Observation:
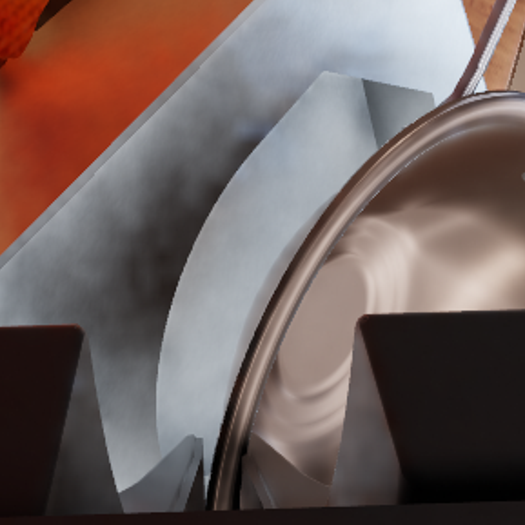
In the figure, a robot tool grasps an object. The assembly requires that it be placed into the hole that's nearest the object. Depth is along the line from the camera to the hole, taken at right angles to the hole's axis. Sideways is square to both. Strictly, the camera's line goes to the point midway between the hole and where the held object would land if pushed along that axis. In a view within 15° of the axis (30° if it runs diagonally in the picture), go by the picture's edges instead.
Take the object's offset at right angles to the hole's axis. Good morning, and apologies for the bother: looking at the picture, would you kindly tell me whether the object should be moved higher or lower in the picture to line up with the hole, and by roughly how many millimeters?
Higher, by 4 mm

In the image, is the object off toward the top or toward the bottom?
Bottom

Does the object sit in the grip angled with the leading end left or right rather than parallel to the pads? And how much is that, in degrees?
39.4° left

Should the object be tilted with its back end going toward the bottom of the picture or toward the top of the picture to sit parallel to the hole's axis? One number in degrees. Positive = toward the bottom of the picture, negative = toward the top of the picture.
-1.4

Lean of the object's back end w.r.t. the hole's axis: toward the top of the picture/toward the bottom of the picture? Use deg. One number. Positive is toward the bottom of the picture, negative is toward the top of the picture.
1.4

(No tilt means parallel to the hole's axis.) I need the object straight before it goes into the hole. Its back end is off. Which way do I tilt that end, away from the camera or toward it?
Away from the camera.

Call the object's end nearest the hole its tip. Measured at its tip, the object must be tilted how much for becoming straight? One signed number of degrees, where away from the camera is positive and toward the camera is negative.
-3.7°

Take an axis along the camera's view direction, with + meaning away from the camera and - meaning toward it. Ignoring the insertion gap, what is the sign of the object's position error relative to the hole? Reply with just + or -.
-

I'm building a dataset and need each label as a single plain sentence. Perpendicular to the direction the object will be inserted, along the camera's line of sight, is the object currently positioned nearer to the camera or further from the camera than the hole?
It is positioned nearer to the camera.

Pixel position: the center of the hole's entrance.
[325, 303]

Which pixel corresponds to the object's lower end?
[320, 324]

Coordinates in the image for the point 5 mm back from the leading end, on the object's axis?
[340, 335]

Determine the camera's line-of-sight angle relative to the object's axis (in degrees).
54.0

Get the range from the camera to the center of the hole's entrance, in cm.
20.1 cm

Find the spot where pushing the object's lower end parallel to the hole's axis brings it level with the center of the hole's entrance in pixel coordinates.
[306, 316]

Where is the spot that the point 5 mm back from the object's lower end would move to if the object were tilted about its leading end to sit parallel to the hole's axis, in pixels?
[341, 335]
